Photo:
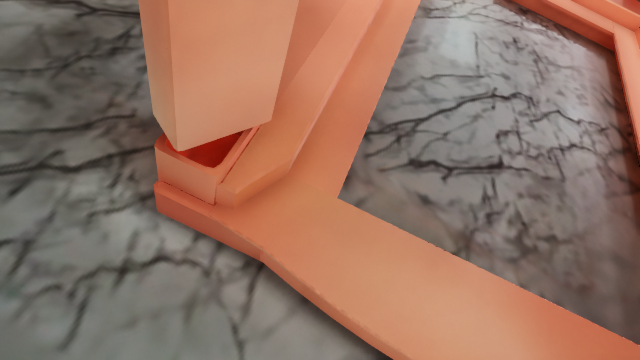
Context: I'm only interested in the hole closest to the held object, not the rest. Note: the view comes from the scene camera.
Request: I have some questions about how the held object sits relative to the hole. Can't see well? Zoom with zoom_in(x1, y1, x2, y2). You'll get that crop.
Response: zoom_in(110, 0, 360, 250)
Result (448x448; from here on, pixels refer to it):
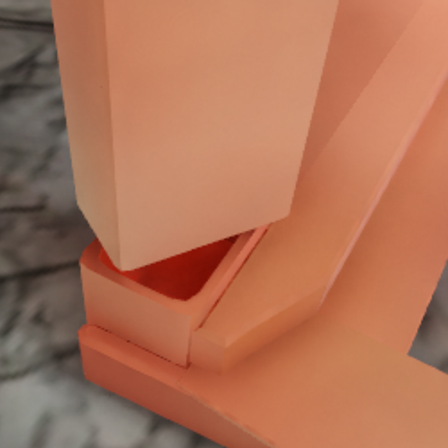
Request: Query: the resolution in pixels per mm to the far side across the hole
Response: 3.8
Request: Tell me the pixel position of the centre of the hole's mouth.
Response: (189, 220)
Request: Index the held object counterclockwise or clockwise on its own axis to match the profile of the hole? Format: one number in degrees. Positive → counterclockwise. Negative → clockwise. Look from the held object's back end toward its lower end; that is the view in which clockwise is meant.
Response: 33
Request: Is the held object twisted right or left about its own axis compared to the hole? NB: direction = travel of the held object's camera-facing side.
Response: Left
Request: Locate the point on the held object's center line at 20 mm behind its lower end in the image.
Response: (191, 126)
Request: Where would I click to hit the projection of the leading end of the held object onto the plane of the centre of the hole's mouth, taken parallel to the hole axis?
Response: (186, 219)
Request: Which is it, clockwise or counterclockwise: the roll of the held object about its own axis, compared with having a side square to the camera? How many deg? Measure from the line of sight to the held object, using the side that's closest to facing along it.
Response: 30° counterclockwise
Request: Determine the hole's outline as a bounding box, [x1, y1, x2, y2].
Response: [88, 145, 275, 308]
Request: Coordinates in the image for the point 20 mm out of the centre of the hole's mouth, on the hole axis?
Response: (195, 146)
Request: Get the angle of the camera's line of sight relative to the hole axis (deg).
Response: 41
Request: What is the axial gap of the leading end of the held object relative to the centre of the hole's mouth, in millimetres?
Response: 4.0
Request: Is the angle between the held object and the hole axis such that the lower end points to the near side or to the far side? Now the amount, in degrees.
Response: 1° to the near side
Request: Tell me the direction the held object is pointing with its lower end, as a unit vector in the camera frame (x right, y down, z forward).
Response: [-0.26, 0.54, 0.80]
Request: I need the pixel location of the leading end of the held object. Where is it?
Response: (187, 206)
